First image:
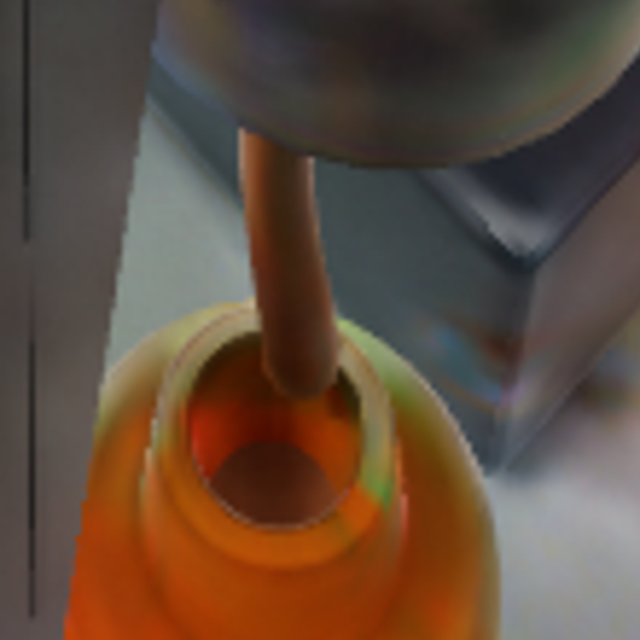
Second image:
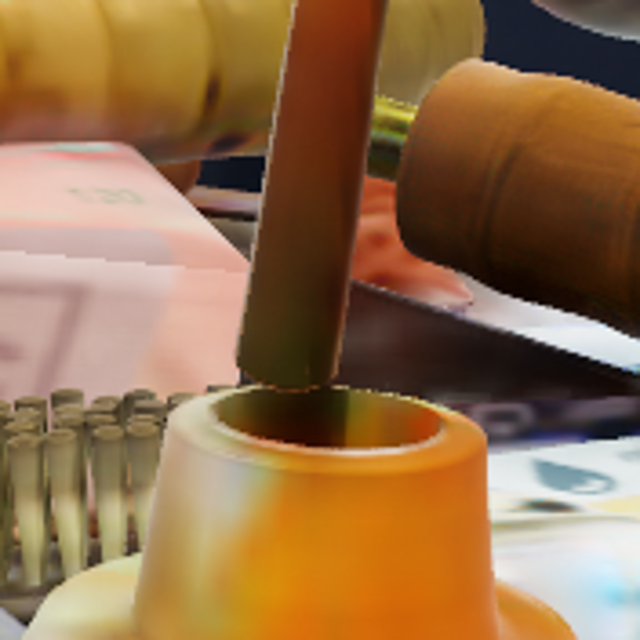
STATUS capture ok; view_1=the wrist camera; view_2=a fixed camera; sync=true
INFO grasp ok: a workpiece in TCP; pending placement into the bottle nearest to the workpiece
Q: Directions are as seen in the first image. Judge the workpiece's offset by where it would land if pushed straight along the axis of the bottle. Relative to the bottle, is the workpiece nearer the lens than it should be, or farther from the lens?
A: Farther
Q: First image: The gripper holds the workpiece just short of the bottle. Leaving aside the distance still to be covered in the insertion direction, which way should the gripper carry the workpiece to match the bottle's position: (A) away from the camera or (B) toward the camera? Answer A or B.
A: B
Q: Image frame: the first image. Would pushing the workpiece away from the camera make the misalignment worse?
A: Yes
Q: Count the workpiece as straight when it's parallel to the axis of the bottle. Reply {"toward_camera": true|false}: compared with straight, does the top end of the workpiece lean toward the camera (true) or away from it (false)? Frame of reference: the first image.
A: {"toward_camera": true}
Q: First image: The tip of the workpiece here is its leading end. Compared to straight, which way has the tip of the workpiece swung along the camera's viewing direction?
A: Away from the camera
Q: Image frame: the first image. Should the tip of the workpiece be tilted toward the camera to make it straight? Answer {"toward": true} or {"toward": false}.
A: {"toward": true}
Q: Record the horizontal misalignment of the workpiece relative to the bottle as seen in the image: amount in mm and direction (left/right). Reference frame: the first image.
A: 1.9 mm right
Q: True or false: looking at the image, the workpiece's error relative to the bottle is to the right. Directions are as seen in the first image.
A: True
